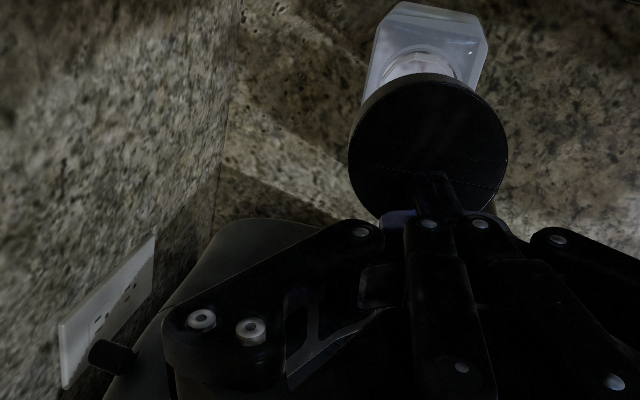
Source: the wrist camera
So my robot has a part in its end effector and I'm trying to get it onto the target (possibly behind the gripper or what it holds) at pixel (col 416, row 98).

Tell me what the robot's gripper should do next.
Tilt the part's tail end 9° to the left and 4° toward the bottom of the picture, pivoting on its leading end. Shift the part 8.1 mm to the left and 15.9 mm toward the bottom of the picture. Then push it straight on.

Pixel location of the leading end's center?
[420, 145]

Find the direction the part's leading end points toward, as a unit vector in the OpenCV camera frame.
[0.08, -0.40, 0.91]

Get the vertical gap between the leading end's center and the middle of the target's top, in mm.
122.5 mm

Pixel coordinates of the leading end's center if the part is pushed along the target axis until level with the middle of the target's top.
[432, 73]

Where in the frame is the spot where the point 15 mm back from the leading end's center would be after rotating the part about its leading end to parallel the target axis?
[417, 160]
